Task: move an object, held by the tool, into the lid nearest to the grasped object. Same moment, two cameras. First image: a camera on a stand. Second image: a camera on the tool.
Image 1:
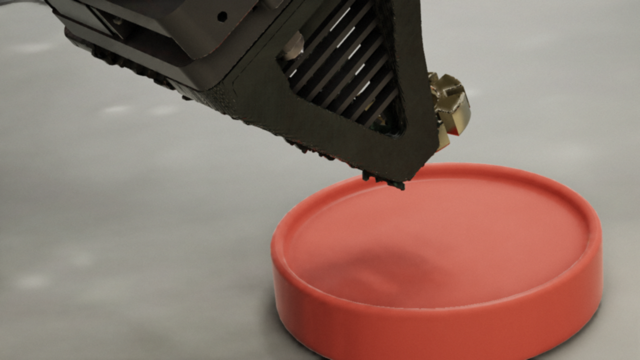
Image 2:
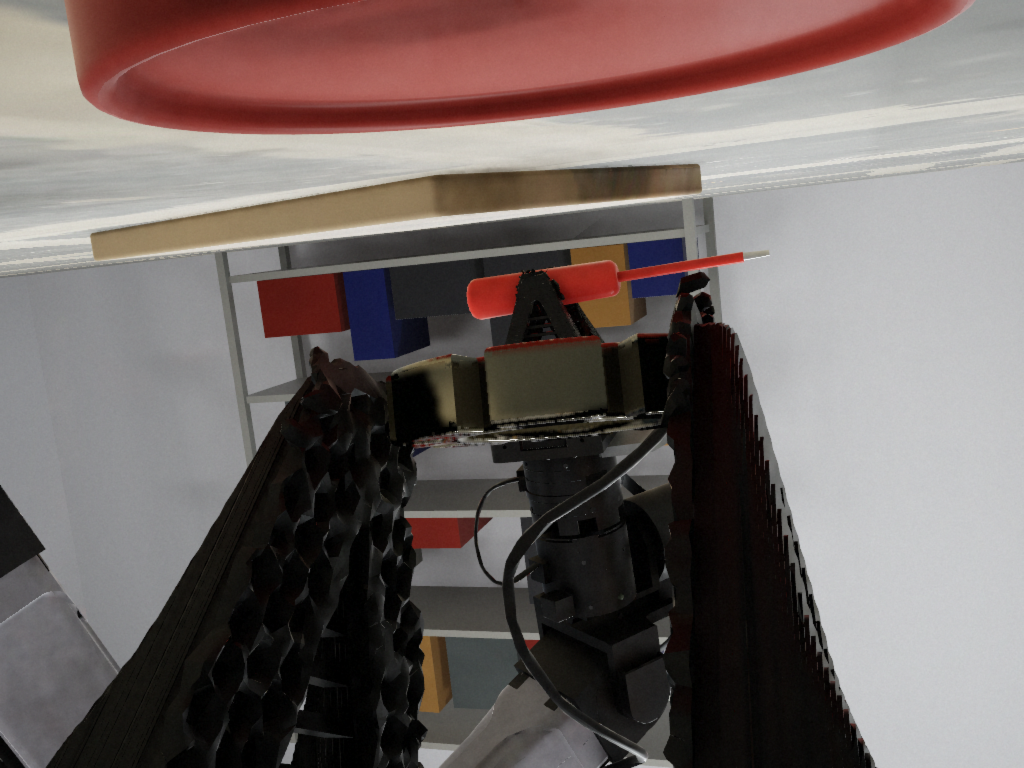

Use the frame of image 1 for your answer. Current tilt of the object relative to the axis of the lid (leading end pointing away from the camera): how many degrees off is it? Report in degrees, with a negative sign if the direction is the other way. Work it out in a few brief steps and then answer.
Leading end at (405, 131)
10 mm back along its center line: (394, 99)
If it were straight, that would be at (403, 96)
The difference has a component of 1.3 px closer to the camera
At about 1.42 px/mm, that's 1.3 / 1.42 = 0.9 mm
Its tail end leans asin(0.9 / 10) = 5° that way, so its leading end points farther from the camera
=> 5

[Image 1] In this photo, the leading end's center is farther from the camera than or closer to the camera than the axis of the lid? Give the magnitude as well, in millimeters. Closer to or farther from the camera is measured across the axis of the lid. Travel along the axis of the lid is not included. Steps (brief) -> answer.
Image 1: leading end at (405, 131), lid at (434, 230)
Image 2: leading end at (555, 362), lid at (526, 75)
Let g be the gap along the axis, d the offset away from image 1's camera, and s the offset to the right in image 1
s ≈ -6.1 mm
In image 1 it looks 27.0 mm out along the axis: 0.89 g + 0.45 d = 27.0
In image 2 it looks -0.1 mm across the axis (right is positive): 0.94 d - 0.33 s = -0.1
Solving: g = 31.5 mm, d = -2.2 mm
=> 2.2 mm closer

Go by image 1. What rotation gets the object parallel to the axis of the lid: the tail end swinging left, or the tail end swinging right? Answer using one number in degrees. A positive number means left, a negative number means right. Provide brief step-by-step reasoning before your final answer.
Leading end at (405, 131)
10 mm back along its center line: (394, 99)
If it were straight, that would be at (403, 96)
The difference has a component of 9.0 px left
At about 3.77 px/mm, that's 9.0 / 3.77 = 2.4 mm
Its tail end leans asin(2.4 / 10) = 14° that way, so its leading end points right
=> -14
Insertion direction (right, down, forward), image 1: [0.09, 0.90, 0.42]
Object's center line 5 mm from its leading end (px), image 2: (560, 408)
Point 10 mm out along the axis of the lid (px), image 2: (536, 166)
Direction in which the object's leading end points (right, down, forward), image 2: [-0.09, -0.99, 0.11]
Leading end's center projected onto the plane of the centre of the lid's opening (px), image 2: (525, 65)
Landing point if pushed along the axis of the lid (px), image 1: (412, 235)

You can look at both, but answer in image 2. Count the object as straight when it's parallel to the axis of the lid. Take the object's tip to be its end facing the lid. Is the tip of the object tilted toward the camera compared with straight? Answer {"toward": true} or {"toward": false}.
{"toward": false}

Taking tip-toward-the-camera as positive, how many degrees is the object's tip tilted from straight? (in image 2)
-15 degrees
